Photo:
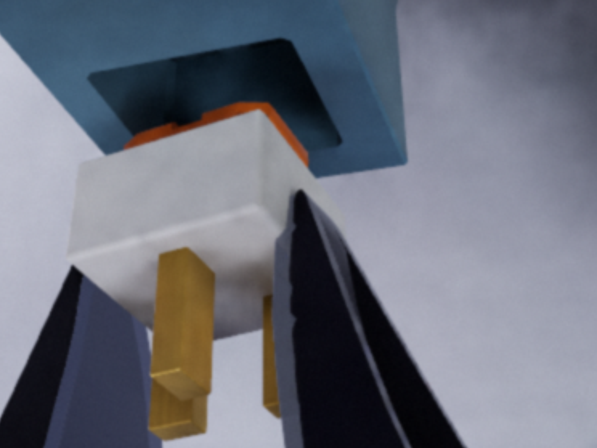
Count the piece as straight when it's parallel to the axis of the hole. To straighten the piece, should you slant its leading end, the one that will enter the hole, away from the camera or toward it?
toward
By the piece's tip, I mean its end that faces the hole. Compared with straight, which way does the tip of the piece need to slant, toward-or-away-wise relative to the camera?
Toward the camera
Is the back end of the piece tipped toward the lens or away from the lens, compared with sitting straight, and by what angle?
Toward the lens, 6°
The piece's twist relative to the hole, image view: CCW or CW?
CCW
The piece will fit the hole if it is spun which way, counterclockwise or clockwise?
clockwise
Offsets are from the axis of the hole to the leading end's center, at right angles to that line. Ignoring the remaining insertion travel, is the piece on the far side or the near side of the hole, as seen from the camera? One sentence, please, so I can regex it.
It is on the far side.
